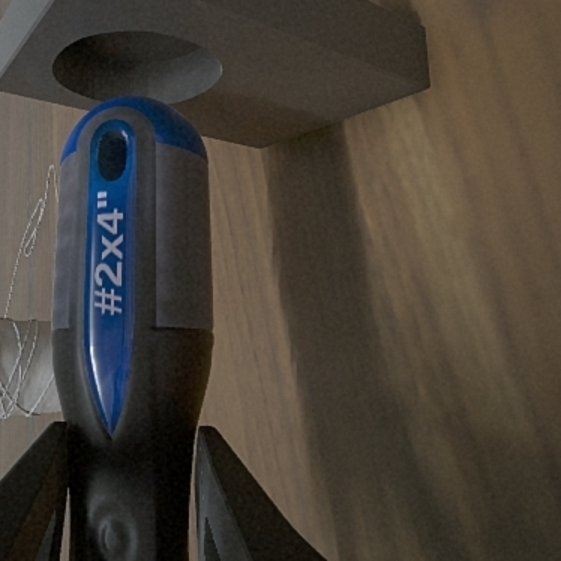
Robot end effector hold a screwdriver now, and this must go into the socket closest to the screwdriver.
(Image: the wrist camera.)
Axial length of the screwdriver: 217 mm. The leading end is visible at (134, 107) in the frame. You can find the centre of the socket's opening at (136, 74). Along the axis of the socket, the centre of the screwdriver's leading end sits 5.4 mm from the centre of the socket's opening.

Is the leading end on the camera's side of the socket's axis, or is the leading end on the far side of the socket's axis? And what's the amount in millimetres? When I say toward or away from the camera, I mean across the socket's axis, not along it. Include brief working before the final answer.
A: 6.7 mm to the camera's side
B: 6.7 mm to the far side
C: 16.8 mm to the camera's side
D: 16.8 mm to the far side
Leading end at (134, 107), socket at (136, 74)
Gap along the axis ≈ 5.4 mm
Pushed straight in, it lands at (135, 86)
Its miss has a component of 12.2 px away from the camera
Scale that way ≈ 1.82 px/mm
Offset = 12.2 / 1.82 = 6.7 mm
Answer: B

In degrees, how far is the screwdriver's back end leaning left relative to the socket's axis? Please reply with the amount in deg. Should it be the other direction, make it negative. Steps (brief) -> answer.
Leading end at (134, 107)
50 mm back along its center line: (131, 320)
If it were straight, that would be at (128, 321)
The difference has a component of 3.5 px right
At about 4.64 px/mm, that's 3.5 / 4.64 = 0.8 mm
Its back end leans asin(0.8 / 50) = 1° that way, so its leading end points left
Answer: -1

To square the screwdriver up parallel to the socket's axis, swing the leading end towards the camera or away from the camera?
Towards

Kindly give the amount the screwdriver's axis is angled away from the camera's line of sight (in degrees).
62
